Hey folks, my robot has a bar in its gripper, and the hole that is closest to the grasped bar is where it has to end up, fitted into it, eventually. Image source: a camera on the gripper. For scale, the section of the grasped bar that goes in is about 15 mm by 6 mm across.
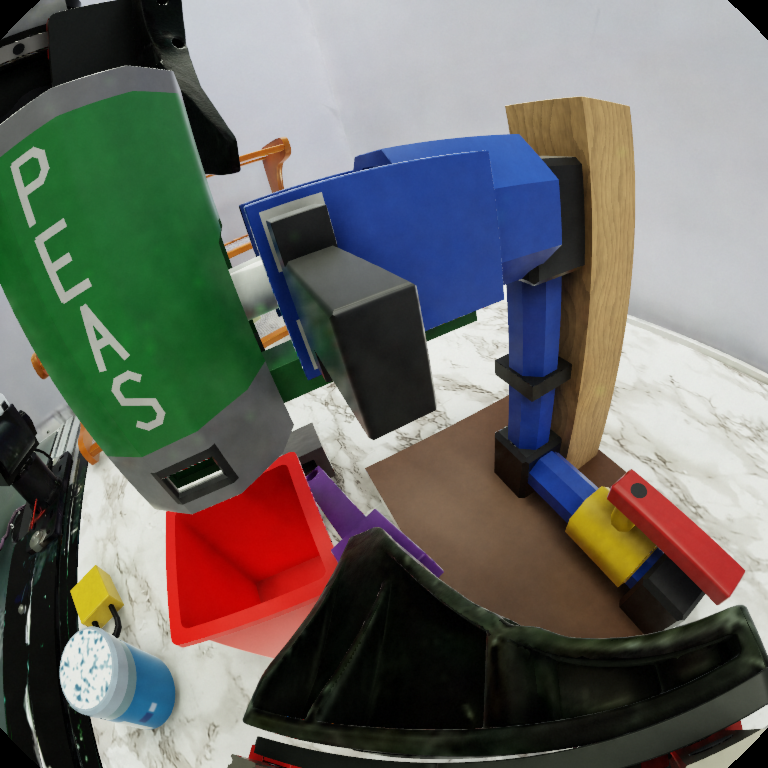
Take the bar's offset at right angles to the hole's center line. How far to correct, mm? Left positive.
3.0 mm
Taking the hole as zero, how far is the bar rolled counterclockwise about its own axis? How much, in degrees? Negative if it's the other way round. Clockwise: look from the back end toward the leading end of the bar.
15.3
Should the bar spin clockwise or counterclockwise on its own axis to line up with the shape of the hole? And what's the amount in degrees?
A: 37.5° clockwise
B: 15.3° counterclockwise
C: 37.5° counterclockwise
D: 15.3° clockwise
D
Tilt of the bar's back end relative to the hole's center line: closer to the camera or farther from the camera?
Closer
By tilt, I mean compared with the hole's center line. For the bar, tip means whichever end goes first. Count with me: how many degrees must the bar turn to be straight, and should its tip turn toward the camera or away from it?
5.0 degrees, toward the camera.
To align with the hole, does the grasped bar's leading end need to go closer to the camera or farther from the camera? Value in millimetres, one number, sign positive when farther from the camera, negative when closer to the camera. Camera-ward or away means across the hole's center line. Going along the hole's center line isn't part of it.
3.3
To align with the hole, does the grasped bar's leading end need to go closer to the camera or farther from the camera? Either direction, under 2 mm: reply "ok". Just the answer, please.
Farther
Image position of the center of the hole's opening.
[305, 468]
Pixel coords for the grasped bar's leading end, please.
[311, 474]
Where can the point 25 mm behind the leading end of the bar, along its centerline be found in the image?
[321, 487]
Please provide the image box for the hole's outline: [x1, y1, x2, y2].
[293, 459, 317, 476]
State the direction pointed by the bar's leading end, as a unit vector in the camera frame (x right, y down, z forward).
[-0.42, -0.07, 0.90]
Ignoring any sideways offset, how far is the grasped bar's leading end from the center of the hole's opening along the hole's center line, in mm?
19.2 mm
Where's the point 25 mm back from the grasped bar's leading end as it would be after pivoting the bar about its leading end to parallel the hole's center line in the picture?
[317, 492]
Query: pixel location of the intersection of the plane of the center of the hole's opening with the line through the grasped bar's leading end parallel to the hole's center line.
[308, 463]
